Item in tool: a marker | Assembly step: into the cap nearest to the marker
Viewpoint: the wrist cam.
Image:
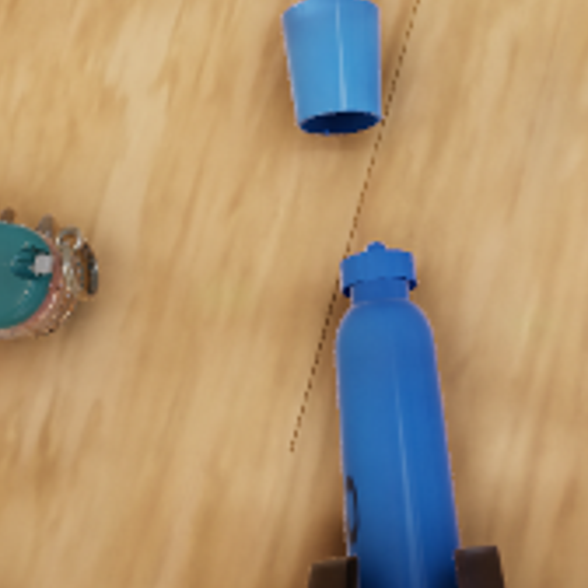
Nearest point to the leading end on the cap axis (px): [350, 244]
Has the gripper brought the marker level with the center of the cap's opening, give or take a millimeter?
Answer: No
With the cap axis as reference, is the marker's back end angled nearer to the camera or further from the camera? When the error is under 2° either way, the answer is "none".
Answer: Nearer
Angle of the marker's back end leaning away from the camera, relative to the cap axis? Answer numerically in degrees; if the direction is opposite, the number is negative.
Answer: -6.8
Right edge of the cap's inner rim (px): [378, 119]
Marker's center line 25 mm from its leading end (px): [389, 389]
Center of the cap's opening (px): [339, 123]
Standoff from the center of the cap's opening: 21.9 mm
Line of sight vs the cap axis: 73.4°
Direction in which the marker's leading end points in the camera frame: [-0.12, -0.88, 0.46]
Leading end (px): [375, 241]
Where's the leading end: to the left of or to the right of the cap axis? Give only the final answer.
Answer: Right
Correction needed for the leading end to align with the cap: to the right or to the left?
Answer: Left
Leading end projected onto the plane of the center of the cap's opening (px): [363, 120]
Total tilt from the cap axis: 6.8°
